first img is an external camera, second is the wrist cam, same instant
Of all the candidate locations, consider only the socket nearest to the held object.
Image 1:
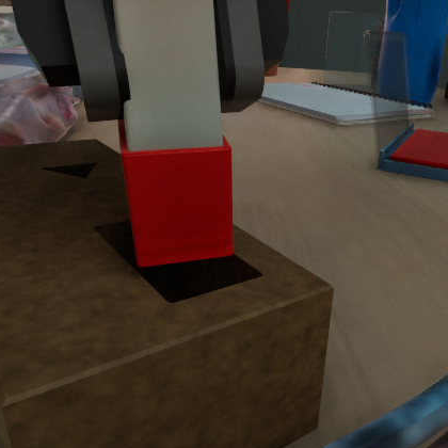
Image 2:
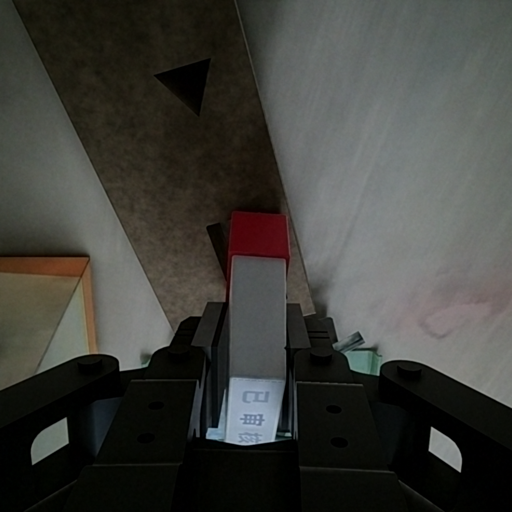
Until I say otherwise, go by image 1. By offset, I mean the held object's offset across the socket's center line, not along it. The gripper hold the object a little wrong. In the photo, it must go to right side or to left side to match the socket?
Left side
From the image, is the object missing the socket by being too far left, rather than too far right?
No
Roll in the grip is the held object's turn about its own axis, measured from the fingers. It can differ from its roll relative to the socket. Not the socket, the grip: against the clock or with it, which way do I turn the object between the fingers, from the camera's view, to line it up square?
against
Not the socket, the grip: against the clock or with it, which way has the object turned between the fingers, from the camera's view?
with
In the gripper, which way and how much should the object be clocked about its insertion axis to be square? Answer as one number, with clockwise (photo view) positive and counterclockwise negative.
-4°
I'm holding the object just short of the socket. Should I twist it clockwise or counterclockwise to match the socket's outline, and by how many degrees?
Counterclockwise, 20 degrees.
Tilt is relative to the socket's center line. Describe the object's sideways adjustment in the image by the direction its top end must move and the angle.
Right, 2°
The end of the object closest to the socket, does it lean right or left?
It leans right.
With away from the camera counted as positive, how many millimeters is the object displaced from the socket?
6.4 mm
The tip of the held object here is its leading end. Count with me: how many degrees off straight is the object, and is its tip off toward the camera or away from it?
5 degrees, away from the camera.
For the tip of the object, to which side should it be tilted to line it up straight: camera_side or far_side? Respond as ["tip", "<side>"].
["tip", "camera_side"]
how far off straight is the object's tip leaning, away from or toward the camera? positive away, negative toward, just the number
+5°
